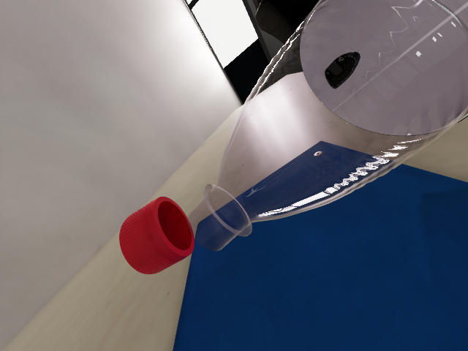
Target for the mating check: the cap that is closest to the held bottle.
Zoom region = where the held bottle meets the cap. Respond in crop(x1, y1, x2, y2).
crop(110, 90, 320, 300)
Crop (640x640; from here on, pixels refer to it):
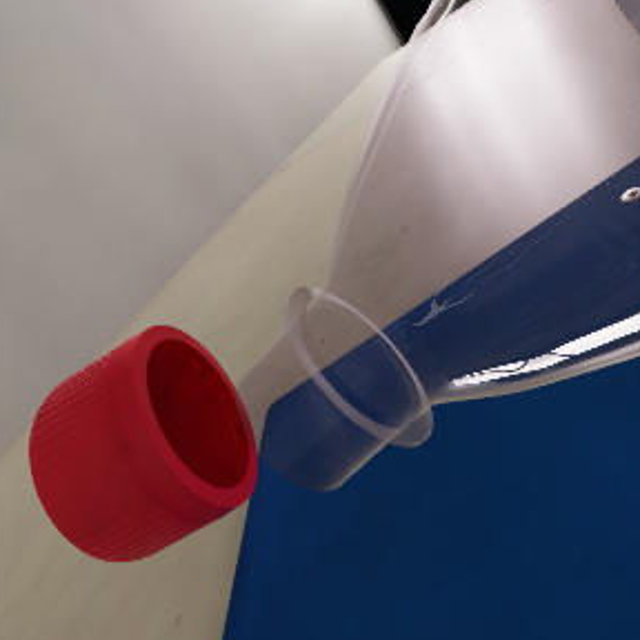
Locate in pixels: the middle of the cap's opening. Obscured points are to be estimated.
(203, 409)
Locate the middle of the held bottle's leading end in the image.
(296, 422)
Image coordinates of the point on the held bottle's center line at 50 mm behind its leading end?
(510, 215)
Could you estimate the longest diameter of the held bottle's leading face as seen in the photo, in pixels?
147 px
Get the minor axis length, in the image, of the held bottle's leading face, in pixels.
86 px
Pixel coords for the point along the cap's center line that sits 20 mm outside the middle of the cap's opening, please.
(309, 346)
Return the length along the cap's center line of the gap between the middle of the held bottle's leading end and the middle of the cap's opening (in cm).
1.04 cm
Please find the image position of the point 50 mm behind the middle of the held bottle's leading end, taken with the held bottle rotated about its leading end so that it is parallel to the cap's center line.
(541, 276)
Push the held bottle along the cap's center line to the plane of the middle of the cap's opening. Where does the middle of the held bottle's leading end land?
(245, 453)
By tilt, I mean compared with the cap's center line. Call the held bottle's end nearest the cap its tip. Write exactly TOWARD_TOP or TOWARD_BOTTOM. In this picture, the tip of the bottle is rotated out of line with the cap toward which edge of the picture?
TOWARD_BOTTOM
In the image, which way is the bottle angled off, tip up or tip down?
Tip down
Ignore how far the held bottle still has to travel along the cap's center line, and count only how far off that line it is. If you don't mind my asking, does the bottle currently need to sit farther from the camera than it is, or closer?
closer
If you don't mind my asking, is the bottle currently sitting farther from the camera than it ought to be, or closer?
farther
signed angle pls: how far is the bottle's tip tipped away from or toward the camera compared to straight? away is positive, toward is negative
+16°
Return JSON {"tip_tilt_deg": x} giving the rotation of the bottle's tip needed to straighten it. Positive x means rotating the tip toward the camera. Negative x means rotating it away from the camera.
{"tip_tilt_deg": 16}
